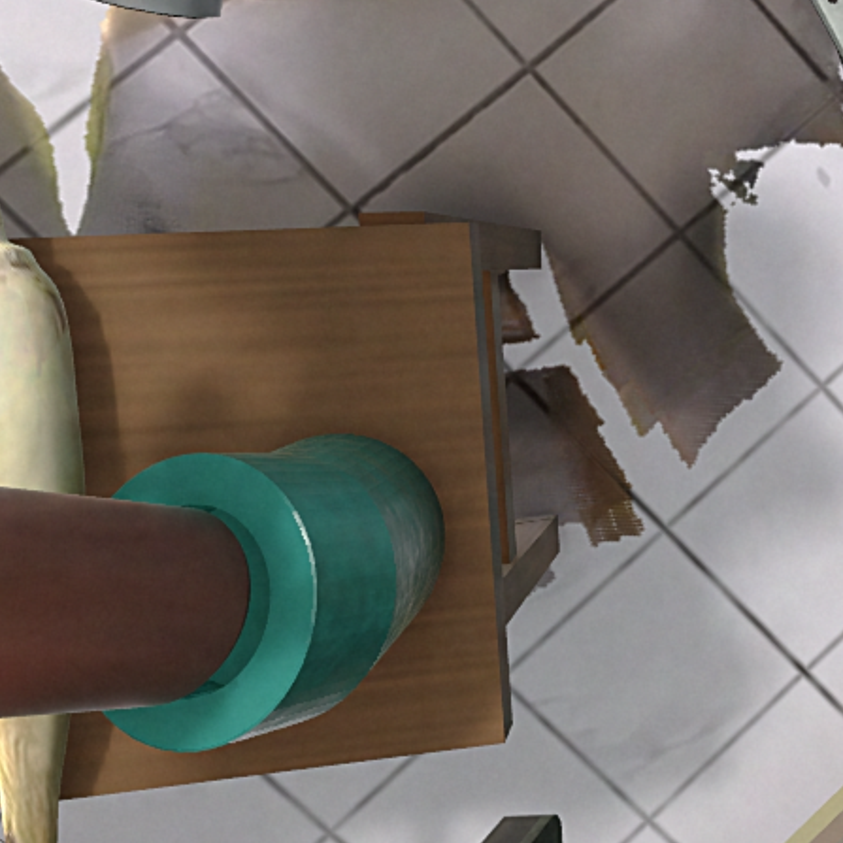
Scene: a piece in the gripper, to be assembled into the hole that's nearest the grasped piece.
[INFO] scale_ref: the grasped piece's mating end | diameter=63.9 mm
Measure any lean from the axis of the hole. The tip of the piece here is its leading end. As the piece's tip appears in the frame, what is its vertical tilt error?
Tip tilted down
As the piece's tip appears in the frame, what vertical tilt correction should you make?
Tip tilted up
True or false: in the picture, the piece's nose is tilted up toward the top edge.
False
